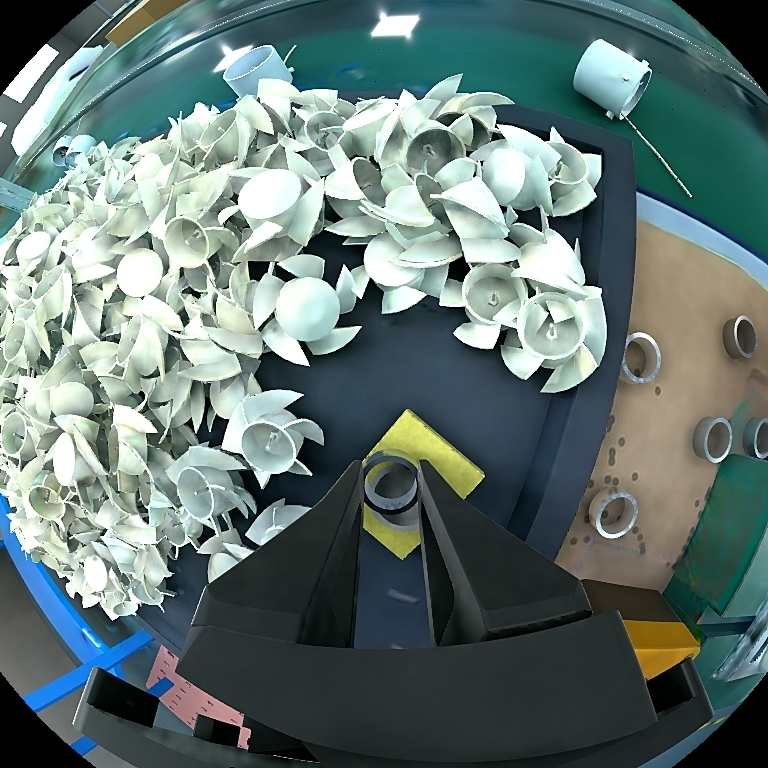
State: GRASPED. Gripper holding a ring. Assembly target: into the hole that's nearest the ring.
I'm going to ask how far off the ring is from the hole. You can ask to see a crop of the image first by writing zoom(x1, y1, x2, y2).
zoom(290, 360, 480, 550)
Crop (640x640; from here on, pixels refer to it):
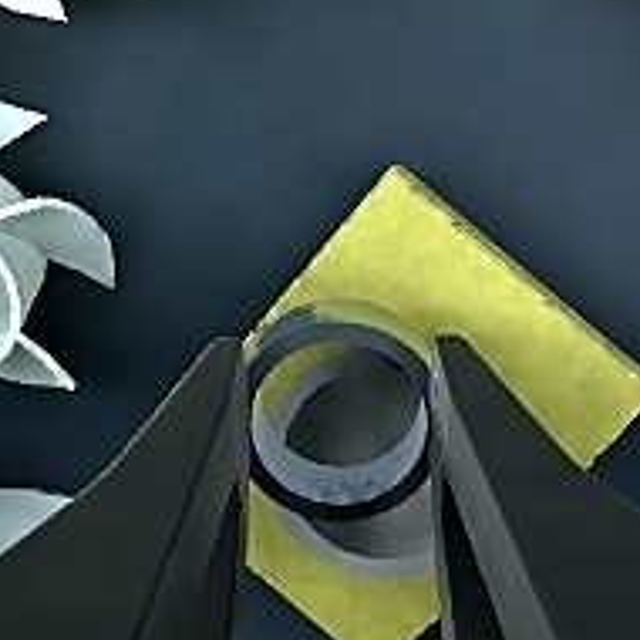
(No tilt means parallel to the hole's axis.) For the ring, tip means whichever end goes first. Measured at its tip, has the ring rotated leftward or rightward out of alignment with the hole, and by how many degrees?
Leftward, 10°
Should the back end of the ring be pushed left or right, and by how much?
Left, 10°
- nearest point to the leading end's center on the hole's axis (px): (375, 477)
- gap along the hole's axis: 0.43 cm
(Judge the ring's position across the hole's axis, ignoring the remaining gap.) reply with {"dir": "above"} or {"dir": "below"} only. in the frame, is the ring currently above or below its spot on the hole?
{"dir": "above"}
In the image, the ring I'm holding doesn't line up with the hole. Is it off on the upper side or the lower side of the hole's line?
upper
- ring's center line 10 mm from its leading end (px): (339, 421)
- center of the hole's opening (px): (381, 466)
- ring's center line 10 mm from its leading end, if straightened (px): (322, 414)
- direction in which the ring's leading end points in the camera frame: [0.04, -0.04, 1.00]
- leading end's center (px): (340, 393)
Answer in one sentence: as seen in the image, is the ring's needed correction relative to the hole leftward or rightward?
Its needed correction is rightward.
